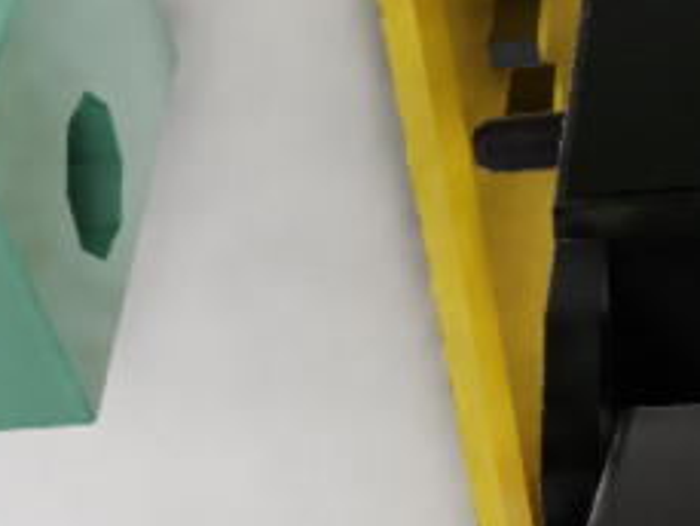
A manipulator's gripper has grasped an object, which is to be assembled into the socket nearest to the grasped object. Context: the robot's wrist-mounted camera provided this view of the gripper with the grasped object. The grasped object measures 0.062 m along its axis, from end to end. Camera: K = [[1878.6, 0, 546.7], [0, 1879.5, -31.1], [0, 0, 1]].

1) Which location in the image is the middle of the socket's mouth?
(95, 175)

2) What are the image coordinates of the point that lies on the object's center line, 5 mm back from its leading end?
(520, 143)

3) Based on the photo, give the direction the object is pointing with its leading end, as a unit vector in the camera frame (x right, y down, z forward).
[-0.99, 0.11, 0.09]

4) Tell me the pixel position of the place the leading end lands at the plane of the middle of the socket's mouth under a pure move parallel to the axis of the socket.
(88, 178)

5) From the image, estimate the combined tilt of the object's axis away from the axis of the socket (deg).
1°
